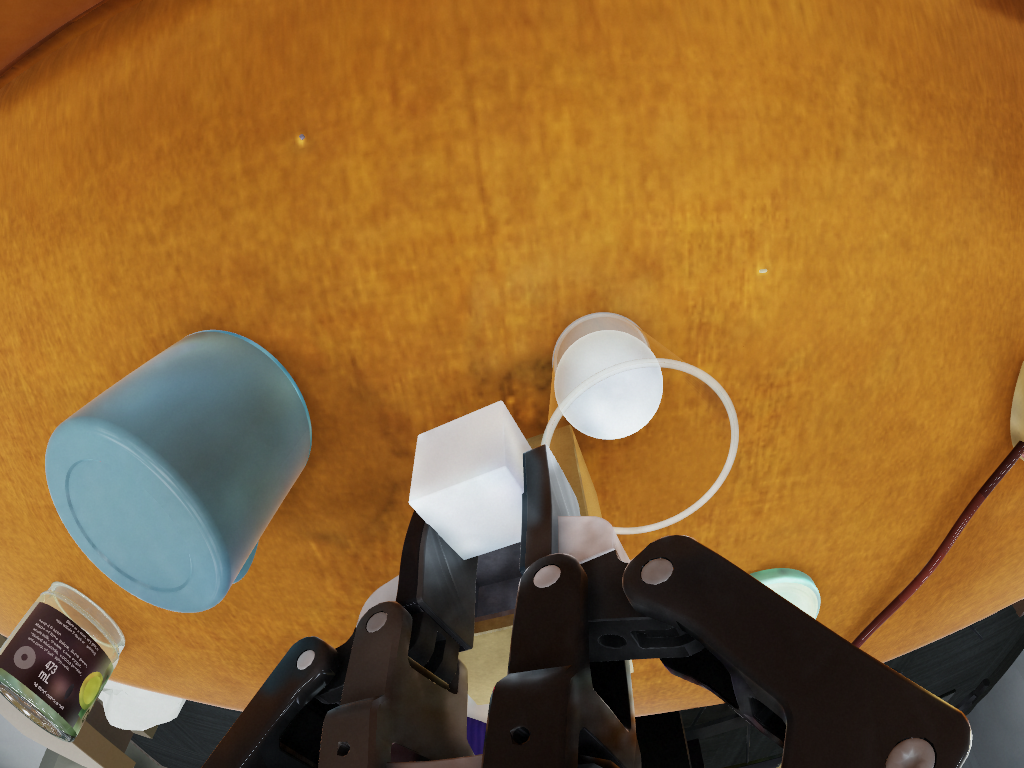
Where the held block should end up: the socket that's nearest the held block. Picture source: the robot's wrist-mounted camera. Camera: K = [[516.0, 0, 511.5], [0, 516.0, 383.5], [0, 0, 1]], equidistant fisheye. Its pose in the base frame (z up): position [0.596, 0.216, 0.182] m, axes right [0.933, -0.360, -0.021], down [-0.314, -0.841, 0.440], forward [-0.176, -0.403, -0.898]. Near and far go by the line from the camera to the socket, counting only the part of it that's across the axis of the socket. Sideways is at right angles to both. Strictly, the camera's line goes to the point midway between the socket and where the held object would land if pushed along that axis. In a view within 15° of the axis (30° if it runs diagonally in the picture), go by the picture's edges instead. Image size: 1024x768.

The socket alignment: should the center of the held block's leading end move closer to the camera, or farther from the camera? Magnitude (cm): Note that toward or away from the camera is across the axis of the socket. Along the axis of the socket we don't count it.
Farther, 0.41 cm
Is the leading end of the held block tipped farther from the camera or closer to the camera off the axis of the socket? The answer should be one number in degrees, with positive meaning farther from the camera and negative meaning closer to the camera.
7
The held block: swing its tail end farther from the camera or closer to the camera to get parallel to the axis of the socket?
Farther
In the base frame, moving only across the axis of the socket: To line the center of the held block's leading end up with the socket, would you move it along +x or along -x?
-x
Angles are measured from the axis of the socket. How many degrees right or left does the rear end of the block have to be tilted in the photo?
7° right.
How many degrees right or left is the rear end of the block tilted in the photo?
7° left.
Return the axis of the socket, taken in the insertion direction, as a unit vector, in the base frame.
[0.00, -1.00, 0.00]
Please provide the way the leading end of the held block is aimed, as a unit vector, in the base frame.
[0.08, -0.99, -0.15]
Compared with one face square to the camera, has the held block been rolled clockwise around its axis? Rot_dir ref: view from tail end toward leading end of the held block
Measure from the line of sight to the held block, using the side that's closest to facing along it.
Yes
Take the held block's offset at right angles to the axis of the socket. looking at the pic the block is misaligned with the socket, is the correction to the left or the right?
to the left
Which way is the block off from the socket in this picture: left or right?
right
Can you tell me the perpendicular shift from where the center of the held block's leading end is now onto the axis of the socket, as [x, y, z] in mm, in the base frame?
[-11.1, 0.0, 0.0]
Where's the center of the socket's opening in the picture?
(497, 578)
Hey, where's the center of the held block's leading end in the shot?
(502, 511)
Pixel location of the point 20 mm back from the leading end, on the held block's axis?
(465, 461)
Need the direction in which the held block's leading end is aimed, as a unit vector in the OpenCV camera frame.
[0.43, 0.74, 0.52]
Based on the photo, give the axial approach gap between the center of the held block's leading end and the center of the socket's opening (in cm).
2.38 cm
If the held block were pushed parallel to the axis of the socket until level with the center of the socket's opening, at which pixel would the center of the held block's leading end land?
(533, 570)
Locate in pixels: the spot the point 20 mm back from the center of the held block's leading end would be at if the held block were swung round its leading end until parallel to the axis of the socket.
(472, 451)
